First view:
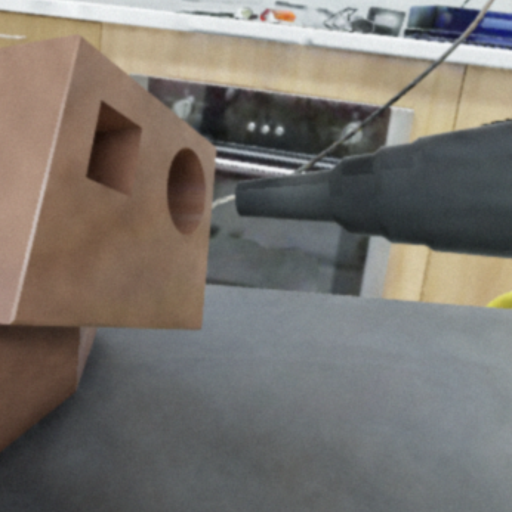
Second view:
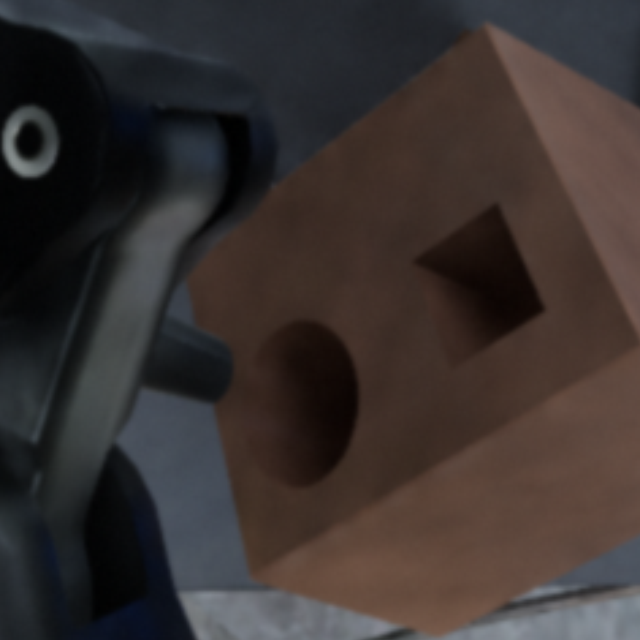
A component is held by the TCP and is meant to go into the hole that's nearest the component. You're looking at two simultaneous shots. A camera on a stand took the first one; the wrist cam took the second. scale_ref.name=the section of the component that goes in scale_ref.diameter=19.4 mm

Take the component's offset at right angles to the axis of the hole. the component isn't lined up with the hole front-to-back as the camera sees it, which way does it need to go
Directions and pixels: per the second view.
forward, toward the camera
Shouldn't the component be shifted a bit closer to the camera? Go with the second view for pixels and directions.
Yes
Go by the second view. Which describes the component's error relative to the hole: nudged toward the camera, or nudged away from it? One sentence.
It's nudged away from the camera.
